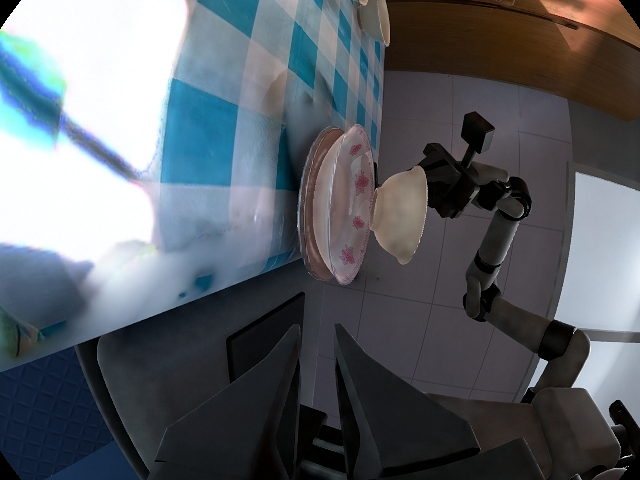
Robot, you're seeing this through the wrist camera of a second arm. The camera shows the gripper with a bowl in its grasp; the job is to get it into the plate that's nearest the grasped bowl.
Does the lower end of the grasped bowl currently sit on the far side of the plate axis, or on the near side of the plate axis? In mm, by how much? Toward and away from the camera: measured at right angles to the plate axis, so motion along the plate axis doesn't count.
Can't tell exactly from this view: probably between 2.0 mm to the near side and 17.0 mm to the far side. I'd look again from closer, or from another side.
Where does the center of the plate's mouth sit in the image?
[357, 204]
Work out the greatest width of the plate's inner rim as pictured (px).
155
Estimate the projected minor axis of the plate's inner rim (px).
42
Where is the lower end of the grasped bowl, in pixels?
[373, 208]
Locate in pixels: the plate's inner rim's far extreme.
[372, 206]
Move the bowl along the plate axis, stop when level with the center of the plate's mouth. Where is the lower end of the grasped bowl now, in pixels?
[359, 207]
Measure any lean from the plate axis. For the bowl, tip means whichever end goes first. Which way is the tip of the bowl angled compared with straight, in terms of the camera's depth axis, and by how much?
Toward the camera, 19°
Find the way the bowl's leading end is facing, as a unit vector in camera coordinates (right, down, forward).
[-0.99, -0.15, 0.05]
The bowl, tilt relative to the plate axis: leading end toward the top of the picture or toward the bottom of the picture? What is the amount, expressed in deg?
3° up
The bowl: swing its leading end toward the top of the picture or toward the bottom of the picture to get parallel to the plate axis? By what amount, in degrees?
3° down
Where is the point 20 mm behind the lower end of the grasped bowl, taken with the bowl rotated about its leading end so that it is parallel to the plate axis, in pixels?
[390, 210]
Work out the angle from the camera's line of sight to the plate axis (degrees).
75
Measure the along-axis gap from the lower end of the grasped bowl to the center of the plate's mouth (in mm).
16.6
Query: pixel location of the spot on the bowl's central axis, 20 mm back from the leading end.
[390, 211]
